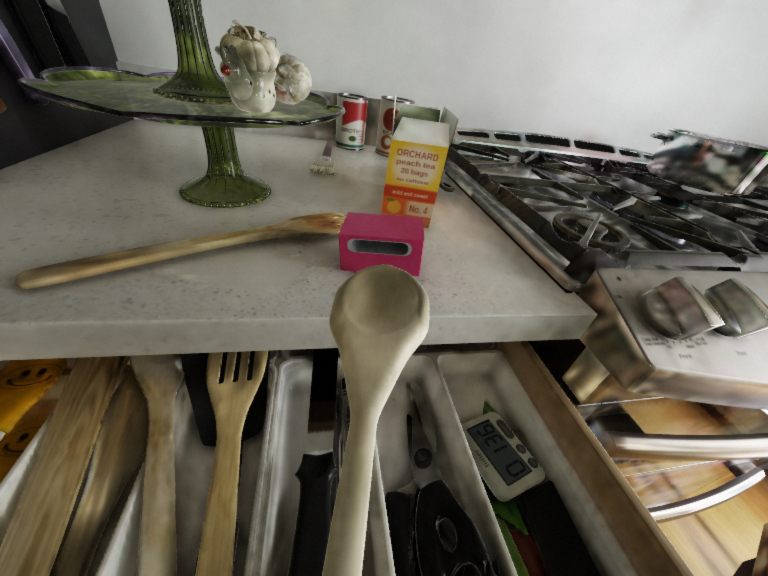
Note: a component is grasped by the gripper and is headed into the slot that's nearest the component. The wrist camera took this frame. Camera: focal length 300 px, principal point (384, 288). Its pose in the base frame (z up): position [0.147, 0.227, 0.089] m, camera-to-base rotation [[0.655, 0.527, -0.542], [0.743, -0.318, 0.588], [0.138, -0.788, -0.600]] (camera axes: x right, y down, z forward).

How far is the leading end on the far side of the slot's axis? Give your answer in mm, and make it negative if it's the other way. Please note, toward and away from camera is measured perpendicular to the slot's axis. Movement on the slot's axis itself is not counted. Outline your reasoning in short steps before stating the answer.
Leading end at (386, 267), slot at (379, 247)
Gap along the axis ≈ 81.4 mm
Pushed straight in, it lands at (392, 218)
Its miss has a component of 31.0 px nearer to the camera
Scale that way ≈ 0.99 px/mm
Offset = 31.0 / 0.99 = 31.3 mm
=> -31.3

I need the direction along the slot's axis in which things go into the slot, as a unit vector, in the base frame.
[-0.70, 0.72, 0.00]

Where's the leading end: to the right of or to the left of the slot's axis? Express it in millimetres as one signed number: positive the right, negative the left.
7.8

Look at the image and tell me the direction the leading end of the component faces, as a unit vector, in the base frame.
[-0.70, 0.72, 0.02]

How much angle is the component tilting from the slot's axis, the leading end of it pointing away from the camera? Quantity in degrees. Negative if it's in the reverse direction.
-1

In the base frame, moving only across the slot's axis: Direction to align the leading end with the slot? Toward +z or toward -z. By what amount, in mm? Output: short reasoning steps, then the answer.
Move to the right ≈ -7.8 mm, along [0.72, 0.70, 0.00]
Move further from the camera ≈ 31.4 mm, along [0.00, 0.00, -1.00]
z: -7.8 × 0.0 + 31.4 × -1.0 = -31.4 mm
=> 31.4 mm -z
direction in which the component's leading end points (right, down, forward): [0.08, -0.61, 0.79]
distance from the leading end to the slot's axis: 32.4 mm
